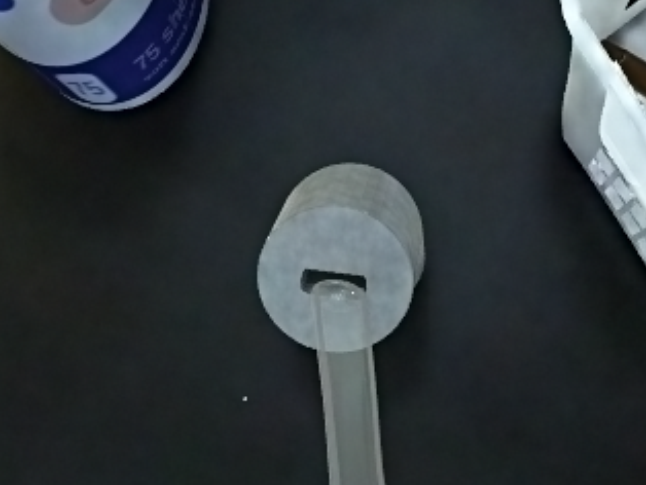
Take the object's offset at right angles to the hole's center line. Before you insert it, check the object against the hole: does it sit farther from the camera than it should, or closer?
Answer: Closer
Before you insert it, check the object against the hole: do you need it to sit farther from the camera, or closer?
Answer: Farther
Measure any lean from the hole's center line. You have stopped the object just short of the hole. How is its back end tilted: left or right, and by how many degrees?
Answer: Right, 11°
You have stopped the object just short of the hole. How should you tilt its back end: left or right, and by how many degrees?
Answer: Left, 11°
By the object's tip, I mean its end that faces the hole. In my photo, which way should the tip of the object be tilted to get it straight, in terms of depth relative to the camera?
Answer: Toward the camera
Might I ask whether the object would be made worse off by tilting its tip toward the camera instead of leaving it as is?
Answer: No
